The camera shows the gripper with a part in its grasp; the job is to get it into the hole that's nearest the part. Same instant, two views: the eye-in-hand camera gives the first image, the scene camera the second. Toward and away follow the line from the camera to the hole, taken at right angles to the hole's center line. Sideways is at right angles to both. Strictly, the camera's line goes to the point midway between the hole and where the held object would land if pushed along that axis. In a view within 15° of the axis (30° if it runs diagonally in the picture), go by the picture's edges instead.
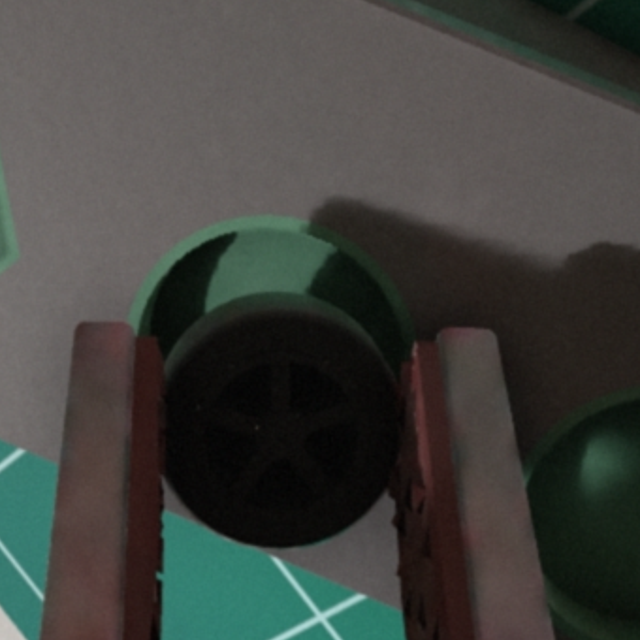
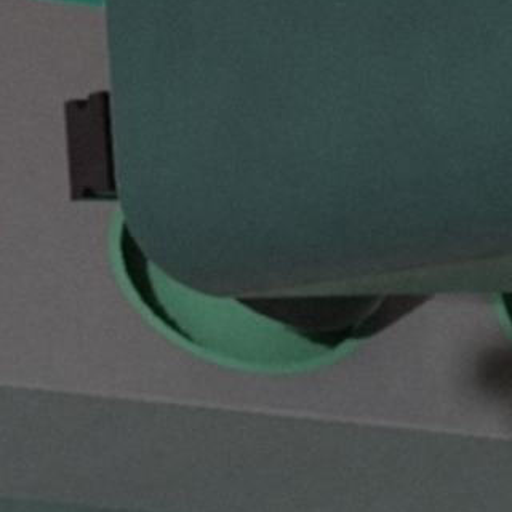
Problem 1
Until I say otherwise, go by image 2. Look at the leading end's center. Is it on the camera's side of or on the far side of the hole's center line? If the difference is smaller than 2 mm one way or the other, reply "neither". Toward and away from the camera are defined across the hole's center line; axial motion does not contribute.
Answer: neither
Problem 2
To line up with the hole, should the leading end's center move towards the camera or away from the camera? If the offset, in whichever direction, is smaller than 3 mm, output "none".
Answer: none
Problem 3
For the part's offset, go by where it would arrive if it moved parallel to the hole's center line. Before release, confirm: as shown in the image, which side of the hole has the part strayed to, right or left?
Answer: Right
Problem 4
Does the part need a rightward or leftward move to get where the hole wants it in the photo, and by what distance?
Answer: Leftward, 3.1 mm
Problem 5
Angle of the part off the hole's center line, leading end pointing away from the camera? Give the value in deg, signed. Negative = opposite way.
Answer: -9.8
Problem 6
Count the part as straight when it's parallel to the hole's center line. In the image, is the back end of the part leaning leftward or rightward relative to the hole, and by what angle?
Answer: Rightward, 6.1°
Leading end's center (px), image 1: (274, 405)
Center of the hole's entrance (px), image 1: (268, 362)
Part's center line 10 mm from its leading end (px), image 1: (280, 432)
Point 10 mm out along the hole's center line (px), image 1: (254, 390)
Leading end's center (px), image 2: (279, 254)
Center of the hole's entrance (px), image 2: (246, 262)
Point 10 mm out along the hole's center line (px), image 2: (270, 202)
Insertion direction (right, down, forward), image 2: [-0.26, 0.63, 0.73]
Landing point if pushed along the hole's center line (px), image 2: (268, 281)
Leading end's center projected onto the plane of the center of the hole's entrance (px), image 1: (279, 392)
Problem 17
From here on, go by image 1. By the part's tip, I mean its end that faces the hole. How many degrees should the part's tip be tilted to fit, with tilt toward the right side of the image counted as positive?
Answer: 8.9°
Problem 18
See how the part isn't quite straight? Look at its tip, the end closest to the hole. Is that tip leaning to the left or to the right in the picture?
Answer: Left
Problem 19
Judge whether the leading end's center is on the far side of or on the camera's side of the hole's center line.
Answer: Far side
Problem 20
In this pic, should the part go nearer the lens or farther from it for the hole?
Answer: Nearer
